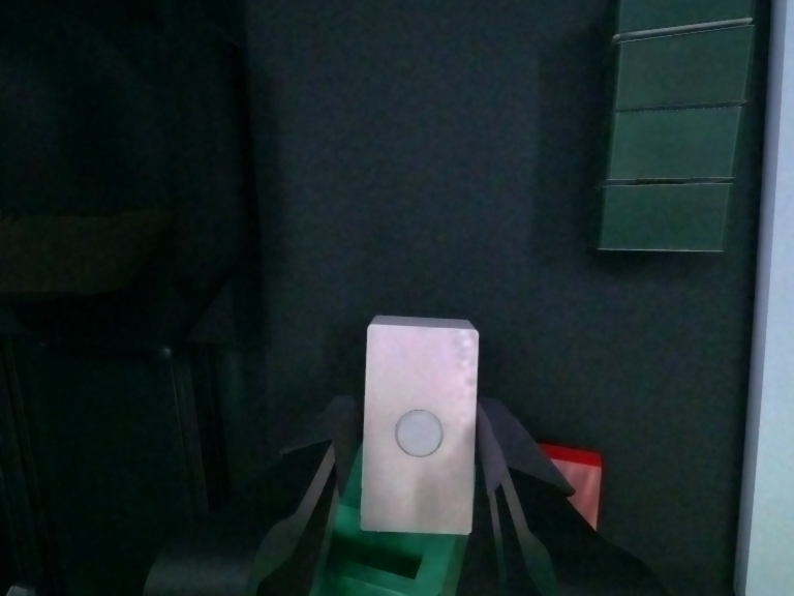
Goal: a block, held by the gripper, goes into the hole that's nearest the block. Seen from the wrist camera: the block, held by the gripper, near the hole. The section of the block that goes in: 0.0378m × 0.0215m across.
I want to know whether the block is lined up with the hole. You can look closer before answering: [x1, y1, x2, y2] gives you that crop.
[230, 216, 610, 596]
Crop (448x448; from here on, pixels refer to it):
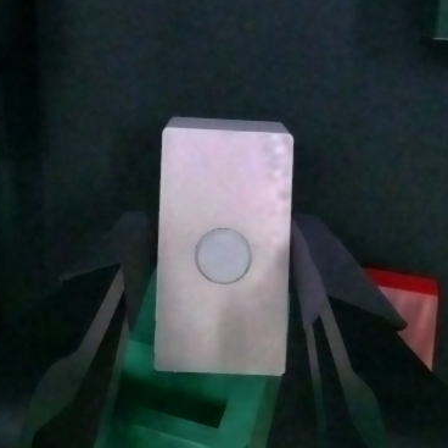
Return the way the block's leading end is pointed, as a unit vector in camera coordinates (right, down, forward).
[-0.05, 0.99, 0.10]
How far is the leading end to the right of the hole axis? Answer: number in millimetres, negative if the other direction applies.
16.1
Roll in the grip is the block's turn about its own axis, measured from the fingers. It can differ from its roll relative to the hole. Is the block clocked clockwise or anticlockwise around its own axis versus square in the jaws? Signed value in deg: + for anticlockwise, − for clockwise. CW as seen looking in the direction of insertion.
2
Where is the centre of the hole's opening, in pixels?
(165, 378)
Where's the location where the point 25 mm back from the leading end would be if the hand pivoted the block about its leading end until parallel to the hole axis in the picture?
(220, 277)
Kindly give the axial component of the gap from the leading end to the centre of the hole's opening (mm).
11.4
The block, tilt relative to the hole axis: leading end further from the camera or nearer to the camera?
Nearer
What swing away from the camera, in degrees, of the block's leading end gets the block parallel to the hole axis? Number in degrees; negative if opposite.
4
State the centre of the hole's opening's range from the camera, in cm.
18.4 cm
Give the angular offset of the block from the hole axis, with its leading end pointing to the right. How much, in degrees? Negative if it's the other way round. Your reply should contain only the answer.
-1
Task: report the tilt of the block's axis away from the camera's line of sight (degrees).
58
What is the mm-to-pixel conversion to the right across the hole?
3.2
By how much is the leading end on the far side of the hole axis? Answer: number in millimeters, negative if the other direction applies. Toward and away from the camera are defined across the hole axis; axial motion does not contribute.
-2.7
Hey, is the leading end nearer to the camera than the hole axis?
Yes
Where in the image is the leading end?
(217, 353)
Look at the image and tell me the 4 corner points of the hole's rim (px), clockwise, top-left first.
(122, 338), (240, 367), (218, 428), (84, 390)
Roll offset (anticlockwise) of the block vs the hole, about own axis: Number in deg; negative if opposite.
16
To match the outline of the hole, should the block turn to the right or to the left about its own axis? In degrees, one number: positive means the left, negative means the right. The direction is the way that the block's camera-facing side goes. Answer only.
16
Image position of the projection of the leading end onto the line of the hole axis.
(165, 345)
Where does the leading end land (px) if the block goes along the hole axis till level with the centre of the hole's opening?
(216, 386)
